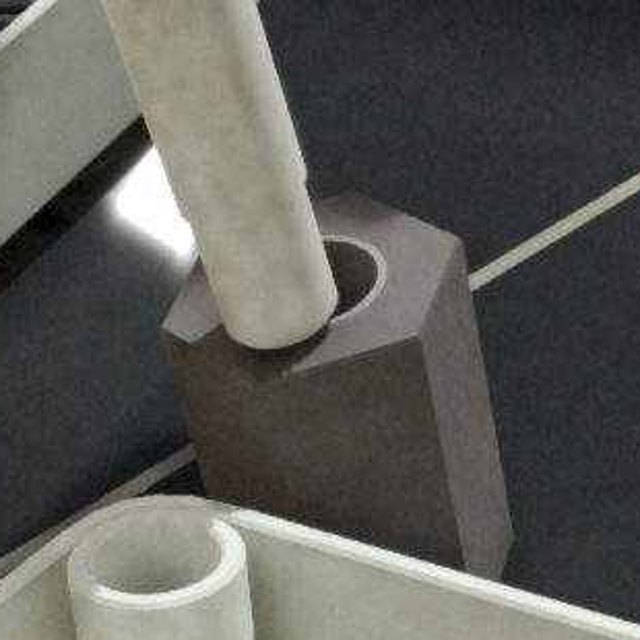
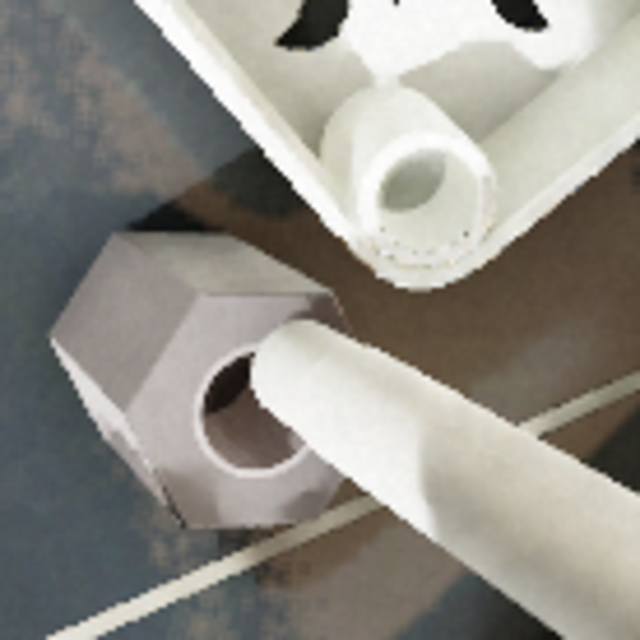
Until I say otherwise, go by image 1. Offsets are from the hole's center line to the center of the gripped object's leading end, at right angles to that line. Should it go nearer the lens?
No
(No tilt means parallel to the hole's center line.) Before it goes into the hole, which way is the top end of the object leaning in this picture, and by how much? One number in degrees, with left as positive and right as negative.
4°
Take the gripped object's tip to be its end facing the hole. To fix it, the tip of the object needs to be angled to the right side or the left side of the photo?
It needs to be angled to the left side.
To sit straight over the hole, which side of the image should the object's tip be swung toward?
Left
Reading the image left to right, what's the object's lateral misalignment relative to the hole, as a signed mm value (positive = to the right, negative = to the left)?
-3.6 mm
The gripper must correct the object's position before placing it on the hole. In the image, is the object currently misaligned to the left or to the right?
To the left
